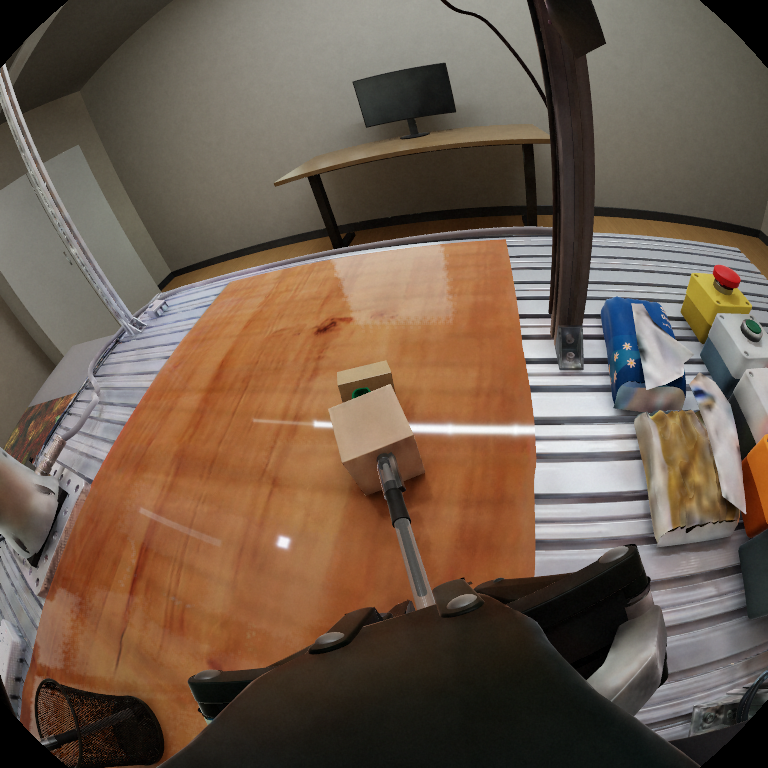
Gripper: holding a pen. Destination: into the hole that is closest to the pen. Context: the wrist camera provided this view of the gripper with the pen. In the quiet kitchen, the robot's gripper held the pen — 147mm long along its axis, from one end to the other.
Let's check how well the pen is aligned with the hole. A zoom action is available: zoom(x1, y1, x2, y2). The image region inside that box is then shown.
zoom(290, 360, 470, 540)
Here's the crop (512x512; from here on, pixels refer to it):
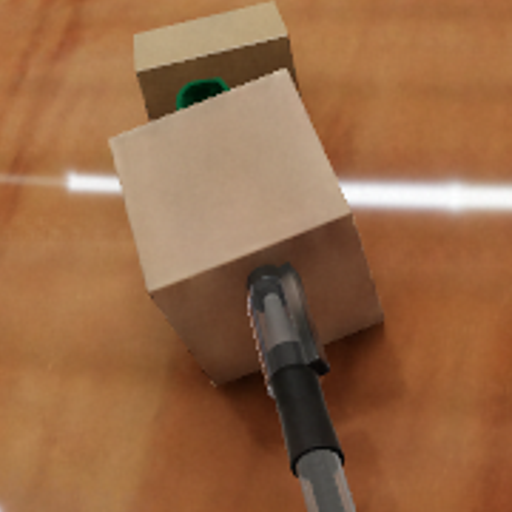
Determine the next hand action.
Shift the pen 7.6 mm to the left and 6.9 mm toward the viewer. Then push it straight in.
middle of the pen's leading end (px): (270, 278)
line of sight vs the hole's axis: 26°
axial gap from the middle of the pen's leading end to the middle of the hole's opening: 97.8 mm
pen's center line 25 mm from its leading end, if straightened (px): (285, 338)
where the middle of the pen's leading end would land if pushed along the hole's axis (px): (228, 112)
